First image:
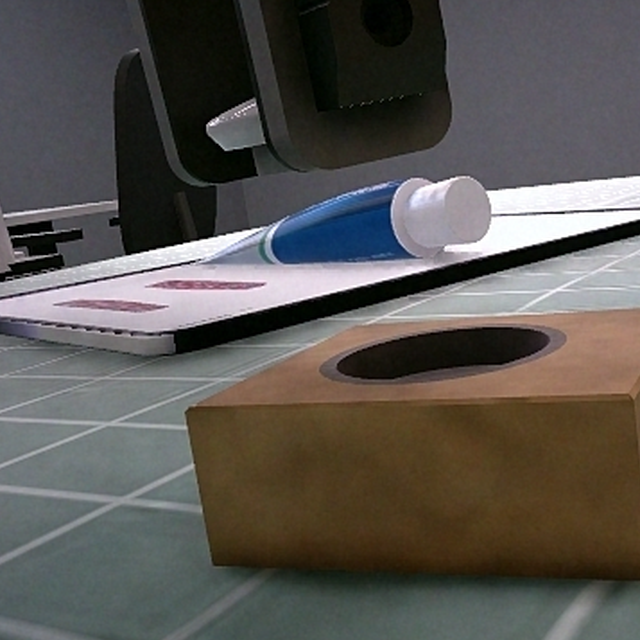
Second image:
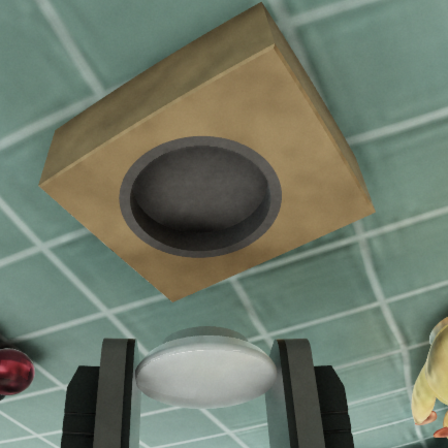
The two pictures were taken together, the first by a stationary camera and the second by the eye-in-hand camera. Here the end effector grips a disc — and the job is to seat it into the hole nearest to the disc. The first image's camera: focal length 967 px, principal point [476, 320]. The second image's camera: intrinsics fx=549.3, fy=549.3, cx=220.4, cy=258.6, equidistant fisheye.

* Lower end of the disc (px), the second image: [205, 349]
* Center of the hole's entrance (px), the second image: [200, 202]
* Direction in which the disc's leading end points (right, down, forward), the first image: [0.19, 0.96, 0.22]
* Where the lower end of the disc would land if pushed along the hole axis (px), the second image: [201, 247]
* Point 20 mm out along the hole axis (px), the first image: [425, 218]
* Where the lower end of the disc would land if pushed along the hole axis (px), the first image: [359, 374]
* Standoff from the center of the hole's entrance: 29.9 mm

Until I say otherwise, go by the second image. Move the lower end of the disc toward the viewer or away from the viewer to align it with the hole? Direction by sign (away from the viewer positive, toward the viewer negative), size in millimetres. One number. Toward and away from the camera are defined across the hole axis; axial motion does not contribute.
-14.8

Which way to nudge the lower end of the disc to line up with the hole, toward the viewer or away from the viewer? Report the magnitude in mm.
Toward, 14.8 mm
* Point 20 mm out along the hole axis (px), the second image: [203, 268]
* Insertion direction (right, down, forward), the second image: [-0.05, -0.74, 0.67]

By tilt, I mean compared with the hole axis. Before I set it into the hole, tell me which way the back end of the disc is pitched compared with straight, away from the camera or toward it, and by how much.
Away from the camera by 4°
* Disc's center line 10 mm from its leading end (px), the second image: [206, 391]
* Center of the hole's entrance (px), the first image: [443, 350]
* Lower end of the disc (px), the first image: [328, 161]

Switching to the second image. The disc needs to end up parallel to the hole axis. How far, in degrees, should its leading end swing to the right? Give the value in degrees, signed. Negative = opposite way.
0
